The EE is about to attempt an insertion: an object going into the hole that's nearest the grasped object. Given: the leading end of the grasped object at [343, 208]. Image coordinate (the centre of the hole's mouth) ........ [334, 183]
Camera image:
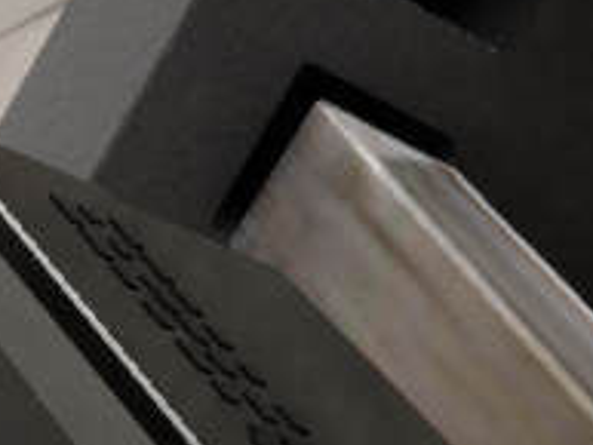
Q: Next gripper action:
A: Swing the object's rear end 2° to the right and 3° toward the top of the picture, pivoting on its leading end. Shift the object 1 mm to the right and 1 mm toward the top of the picture. Then push it straight in.
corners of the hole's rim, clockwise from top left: [305, 59], [459, 141], [362, 304], [208, 226]
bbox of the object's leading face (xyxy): [226, 97, 460, 316]
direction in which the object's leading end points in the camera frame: [-0.14, -0.32, 0.94]
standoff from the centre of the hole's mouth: 8 mm
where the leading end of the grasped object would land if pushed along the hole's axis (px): [324, 191]
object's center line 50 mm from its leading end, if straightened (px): [494, 343]
